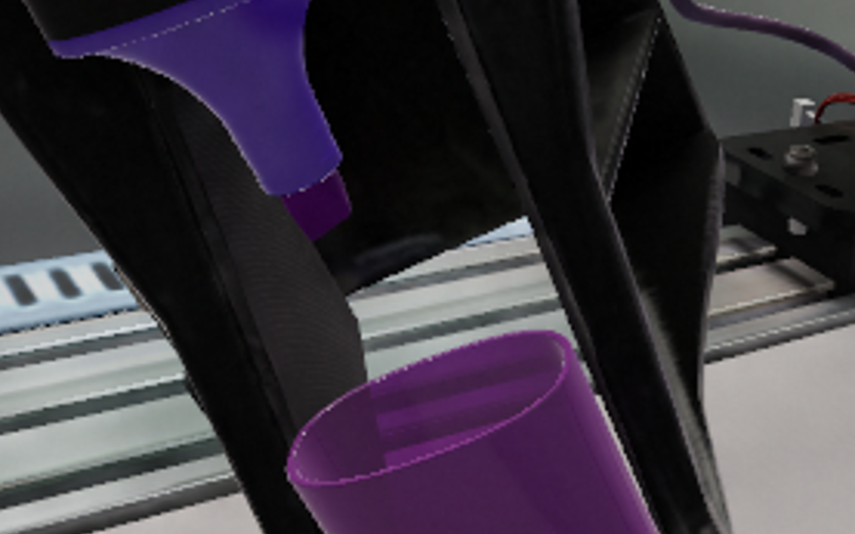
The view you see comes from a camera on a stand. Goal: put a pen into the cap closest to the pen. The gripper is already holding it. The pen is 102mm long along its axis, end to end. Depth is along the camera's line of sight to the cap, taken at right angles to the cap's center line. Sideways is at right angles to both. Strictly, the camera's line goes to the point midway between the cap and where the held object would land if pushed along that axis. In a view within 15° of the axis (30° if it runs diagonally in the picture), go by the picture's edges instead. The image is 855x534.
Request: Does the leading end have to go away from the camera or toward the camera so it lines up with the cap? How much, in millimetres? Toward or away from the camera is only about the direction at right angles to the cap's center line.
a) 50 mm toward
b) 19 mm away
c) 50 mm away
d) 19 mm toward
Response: d
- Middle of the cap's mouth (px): (429, 404)
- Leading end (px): (333, 232)
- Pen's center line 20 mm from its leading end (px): (237, 51)
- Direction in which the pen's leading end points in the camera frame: [0.30, 0.85, 0.43]
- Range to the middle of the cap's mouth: 13.4 cm
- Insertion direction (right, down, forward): [0.31, 0.84, 0.44]
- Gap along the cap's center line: 11 mm
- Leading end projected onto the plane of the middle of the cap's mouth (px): (382, 322)
